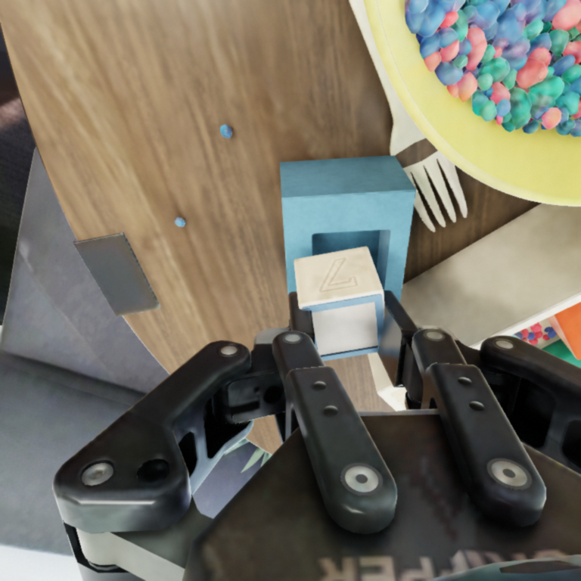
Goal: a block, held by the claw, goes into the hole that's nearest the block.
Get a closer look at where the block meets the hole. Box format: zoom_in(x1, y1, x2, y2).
zoom_in(230, 200, 440, 410)
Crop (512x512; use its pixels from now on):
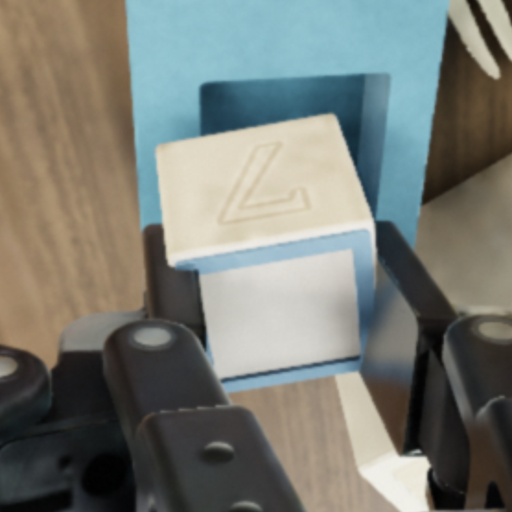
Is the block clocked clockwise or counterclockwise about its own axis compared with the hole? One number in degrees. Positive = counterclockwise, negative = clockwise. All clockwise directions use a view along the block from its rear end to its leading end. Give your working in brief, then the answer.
Across its leading end, its midline runs from (169, 213) to (340, 182)
Matched to the hole, that would run from (168, 204) to (340, 191)
So it's rolled about 8° counterclockwise
So: +8
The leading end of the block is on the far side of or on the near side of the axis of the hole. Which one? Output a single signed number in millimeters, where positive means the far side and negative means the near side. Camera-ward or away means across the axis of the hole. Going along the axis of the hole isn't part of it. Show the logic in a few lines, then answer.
Leading end at (254, 198), hole at (292, 157)
Gap along the axis ≈ 13.0 mm
Pushed straight in, it lands at (246, 155)
Its miss has a component of 12.2 px to the near side
Scale that way ≈ 4.46 px/mm
Offset = 12.2 / 4.46 = 2.7 mm
So: -2.7
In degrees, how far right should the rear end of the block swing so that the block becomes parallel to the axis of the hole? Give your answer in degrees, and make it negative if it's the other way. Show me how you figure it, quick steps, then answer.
Leading end at (254, 198)
30 mm back along its center line: (283, 317)
If it were straight, that would be at (278, 317)
The difference has a component of 4.3 px right
At about 6.7 px/mm, that's 4.3 / 6.7 = 0.6 mm
Its rear end leans asin(0.6 / 30) = 1° that way, so its leading end points left
So: -1
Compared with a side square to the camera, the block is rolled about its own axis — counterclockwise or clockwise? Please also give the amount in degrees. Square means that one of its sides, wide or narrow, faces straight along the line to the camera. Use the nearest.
Clockwise, 4 deg
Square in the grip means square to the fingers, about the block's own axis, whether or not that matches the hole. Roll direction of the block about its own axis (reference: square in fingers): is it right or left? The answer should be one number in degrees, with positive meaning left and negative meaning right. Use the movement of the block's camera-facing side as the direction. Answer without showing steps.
+12
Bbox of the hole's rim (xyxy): [199, 70, 392, 234]
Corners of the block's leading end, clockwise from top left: (154, 142), (334, 108), (346, 248), (183, 277)
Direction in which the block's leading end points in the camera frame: [-0.06, -0.62, 0.78]
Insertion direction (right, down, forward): [-0.04, -0.61, 0.79]
